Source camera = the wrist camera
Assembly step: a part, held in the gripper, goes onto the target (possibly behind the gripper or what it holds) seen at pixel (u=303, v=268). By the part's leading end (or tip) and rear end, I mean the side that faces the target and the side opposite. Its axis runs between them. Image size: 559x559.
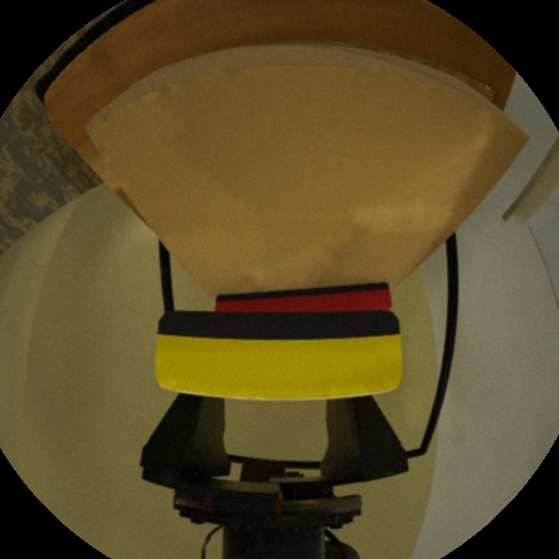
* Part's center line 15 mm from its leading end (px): (278, 360)
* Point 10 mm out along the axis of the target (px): (303, 282)
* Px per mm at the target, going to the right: 1.6
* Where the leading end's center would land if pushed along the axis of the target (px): (279, 267)
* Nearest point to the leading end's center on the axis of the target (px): (305, 334)
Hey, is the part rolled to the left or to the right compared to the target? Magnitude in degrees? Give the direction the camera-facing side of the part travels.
0°
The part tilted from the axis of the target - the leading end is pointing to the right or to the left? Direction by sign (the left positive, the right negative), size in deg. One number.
0
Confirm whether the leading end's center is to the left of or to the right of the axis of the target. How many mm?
Left, 15.1 mm
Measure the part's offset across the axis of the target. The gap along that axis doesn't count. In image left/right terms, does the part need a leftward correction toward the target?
No
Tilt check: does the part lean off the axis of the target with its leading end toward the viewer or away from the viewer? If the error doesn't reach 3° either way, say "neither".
Toward
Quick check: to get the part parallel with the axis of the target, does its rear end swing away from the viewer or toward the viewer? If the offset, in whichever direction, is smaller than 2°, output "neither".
Toward
